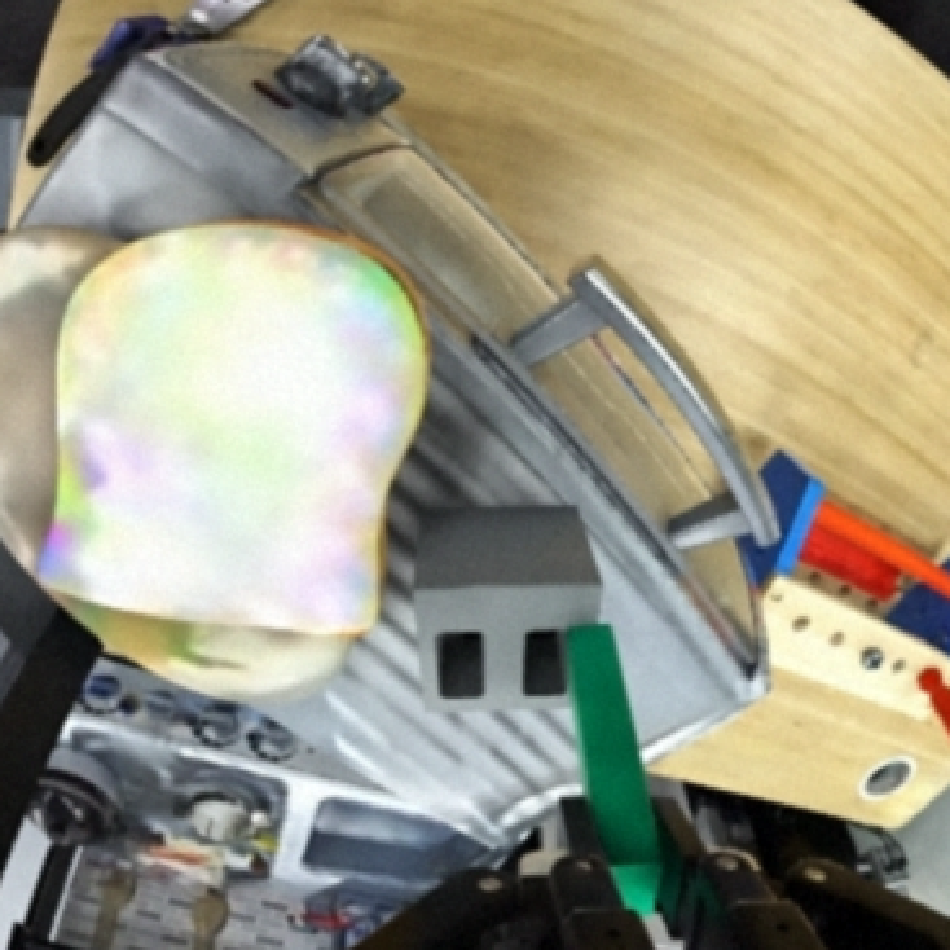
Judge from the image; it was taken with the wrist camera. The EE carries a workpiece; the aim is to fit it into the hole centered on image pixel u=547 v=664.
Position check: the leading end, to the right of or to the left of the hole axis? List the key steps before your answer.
Leading end at (590, 657), hole at (547, 664)
Gap along the axis ≈ 0.9 mm
Pushed straight in, it lands at (589, 656)
Its miss has a component of 43.4 px to the right
Scale that way ≈ 2.95 px/mm
Offset = 43.4 / 2.95 = 14.7 mm
So: Right
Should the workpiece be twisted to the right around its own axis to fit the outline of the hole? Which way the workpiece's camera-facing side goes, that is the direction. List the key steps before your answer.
Across its leading end, its midline runs from (567, 659) to (612, 655)
Matched to the hole, that would run from (567, 657) to (612, 657)
So it's rolled about 7° to the left
So: Yes
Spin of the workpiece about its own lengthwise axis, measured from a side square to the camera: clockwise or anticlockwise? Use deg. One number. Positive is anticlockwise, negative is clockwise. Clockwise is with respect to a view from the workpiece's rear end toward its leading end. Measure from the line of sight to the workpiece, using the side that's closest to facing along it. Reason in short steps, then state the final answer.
Across its leading end, its midline runs from (567, 659) to (612, 655)
Square to the camera, that would run from (567, 661) to (612, 653)
So it's rolled about 7° clockwise
So: -7
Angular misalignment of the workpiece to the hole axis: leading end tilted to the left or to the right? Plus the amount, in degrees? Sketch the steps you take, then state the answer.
Leading end at (590, 657)
50 mm back along its center line: (609, 772)
If it were straight, that would be at (616, 771)
The difference has a component of 6.5 px to the left
At about 3.51 px/mm, that's 6.5 / 3.51 = 1.9 mm
Its rear end leans asin(1.9 / 50) = 2° that way, so its leading end points to the right
So: 2° right
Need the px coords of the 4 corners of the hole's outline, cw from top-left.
(525, 630), (574, 629), (566, 695), (522, 696)
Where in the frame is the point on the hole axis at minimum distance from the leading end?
(547, 666)
